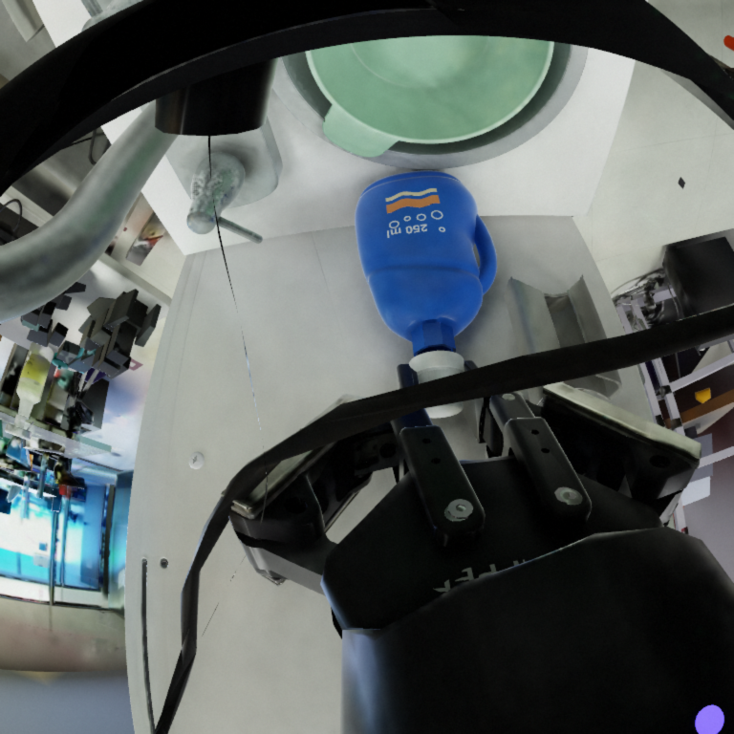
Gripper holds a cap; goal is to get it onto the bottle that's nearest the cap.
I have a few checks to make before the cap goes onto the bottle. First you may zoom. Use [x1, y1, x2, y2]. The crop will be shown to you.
[390, 320, 490, 420]
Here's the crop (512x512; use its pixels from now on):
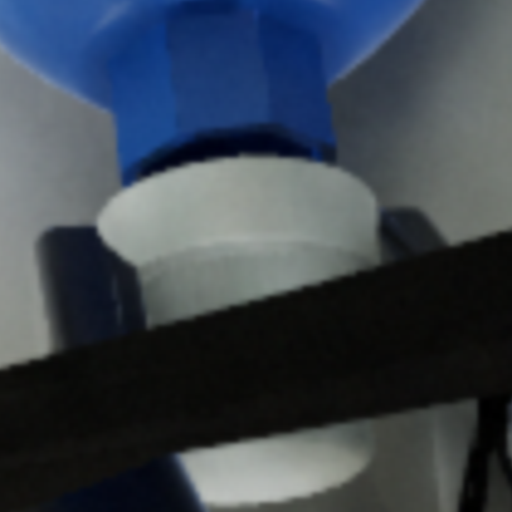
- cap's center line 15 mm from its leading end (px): (254, 377)
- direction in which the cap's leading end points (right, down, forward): [-0.03, -0.91, 0.41]
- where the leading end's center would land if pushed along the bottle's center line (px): (234, 201)
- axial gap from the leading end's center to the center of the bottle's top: 1 mm
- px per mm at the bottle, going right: 11.5
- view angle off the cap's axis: 66 degrees
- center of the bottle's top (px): (229, 180)
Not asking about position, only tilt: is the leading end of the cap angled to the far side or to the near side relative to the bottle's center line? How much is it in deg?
3 degrees to the near side
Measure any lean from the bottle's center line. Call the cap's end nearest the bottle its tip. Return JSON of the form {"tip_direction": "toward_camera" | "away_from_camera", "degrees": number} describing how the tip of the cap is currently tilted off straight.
{"tip_direction": "toward_camera", "degrees": 3}
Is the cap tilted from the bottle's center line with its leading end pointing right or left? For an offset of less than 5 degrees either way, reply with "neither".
neither
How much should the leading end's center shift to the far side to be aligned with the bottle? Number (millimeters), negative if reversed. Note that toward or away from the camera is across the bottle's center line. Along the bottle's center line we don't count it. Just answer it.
-4
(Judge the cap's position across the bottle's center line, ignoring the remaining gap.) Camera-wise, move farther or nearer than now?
Nearer
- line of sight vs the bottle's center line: 62 degrees
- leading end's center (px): (235, 216)
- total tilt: 3 degrees
